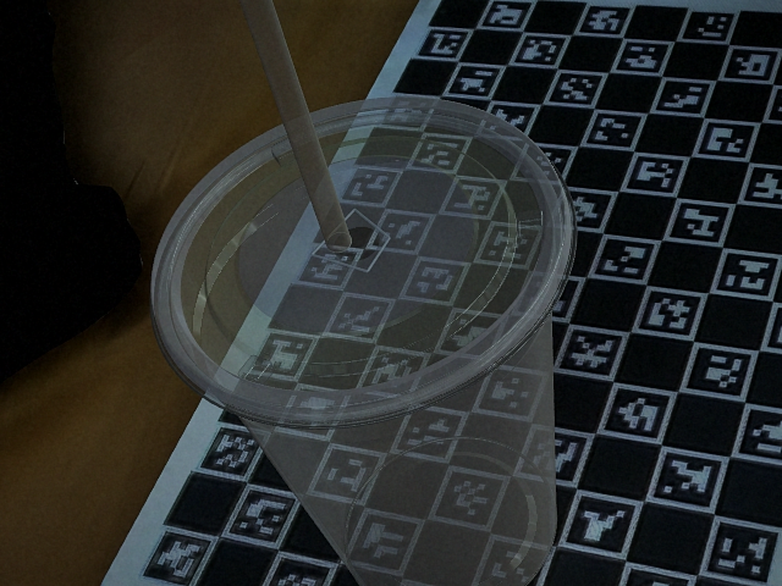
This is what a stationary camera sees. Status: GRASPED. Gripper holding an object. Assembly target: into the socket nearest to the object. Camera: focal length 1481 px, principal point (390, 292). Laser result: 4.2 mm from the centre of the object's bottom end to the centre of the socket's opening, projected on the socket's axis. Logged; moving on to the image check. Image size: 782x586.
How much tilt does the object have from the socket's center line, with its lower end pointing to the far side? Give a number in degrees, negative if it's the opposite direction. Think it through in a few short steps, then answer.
If it were straight, the object would be seen about 46° from end-on
It's seen about 38° from end-on
Its tail end leans 46 - 38 = 8° to the near side, so its lower end points to the far side
=> 8

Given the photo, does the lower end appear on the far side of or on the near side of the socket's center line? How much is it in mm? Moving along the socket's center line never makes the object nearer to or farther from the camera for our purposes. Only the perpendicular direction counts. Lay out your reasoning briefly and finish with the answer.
Lower end at (339, 242), socket at (350, 240)
Gap along the axis ≈ 4.2 mm
Pushed straight in, it lands at (343, 255)
Its miss has a component of 11.9 px to the near side
Scale that way ≈ 3.04 px/mm
Offset = 11.9 / 3.04 = 3.9 mm
=> Near side, 3.9 mm

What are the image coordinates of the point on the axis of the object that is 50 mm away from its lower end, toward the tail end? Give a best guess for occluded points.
(288, 96)

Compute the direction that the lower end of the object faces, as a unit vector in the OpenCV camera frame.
[0.17, 0.56, 0.81]

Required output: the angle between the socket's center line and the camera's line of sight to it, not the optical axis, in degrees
46°

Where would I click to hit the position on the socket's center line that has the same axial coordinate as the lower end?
(346, 227)

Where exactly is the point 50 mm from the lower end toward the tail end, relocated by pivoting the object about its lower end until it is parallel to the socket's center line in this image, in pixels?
(283, 76)
